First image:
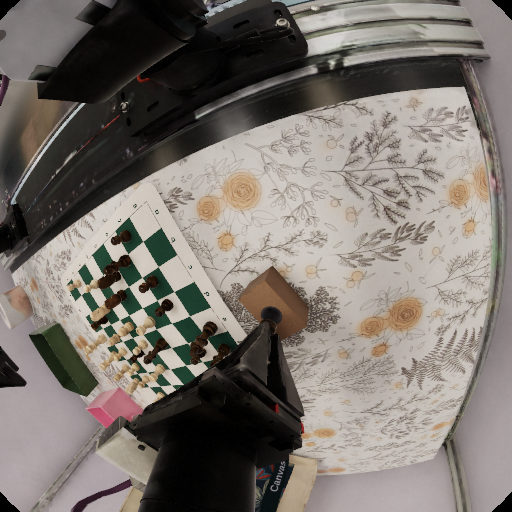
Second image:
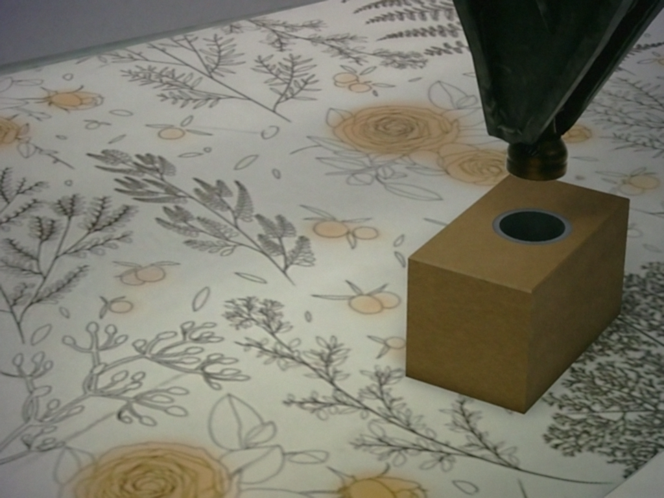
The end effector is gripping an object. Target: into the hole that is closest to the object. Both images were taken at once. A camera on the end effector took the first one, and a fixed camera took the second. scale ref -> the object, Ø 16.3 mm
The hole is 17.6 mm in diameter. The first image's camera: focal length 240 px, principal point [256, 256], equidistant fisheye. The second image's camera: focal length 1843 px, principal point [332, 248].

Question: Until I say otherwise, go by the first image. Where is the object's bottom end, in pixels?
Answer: [267, 325]
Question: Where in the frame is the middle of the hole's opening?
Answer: [271, 315]
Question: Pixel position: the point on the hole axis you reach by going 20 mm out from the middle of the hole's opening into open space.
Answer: [266, 327]
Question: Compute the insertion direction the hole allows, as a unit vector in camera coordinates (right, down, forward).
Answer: [0.25, -0.33, 0.91]
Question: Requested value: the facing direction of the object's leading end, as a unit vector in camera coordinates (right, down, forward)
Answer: [0.21, -0.37, 0.90]
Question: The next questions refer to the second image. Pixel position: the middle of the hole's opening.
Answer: [532, 226]
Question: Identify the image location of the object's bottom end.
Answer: [536, 169]
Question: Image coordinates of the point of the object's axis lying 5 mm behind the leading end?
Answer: [537, 152]
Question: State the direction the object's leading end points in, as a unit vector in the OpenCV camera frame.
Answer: [-0.03, 0.90, 0.42]
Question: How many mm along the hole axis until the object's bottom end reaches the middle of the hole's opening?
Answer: 16.6 mm
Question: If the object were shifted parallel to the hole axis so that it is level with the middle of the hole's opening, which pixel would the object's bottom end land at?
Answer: [532, 226]
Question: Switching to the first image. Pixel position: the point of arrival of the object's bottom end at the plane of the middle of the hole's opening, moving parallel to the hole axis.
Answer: [271, 315]
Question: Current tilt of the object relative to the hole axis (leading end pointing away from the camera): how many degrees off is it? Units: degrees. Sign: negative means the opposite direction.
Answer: -2
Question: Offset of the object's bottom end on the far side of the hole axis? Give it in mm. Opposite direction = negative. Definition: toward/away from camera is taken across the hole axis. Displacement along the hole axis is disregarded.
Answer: +0.2
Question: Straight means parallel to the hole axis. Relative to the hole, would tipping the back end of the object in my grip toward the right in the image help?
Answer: No
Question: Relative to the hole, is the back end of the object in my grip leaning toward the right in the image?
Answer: Yes
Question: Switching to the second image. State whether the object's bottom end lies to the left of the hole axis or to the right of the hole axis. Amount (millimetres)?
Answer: 0.2 mm right
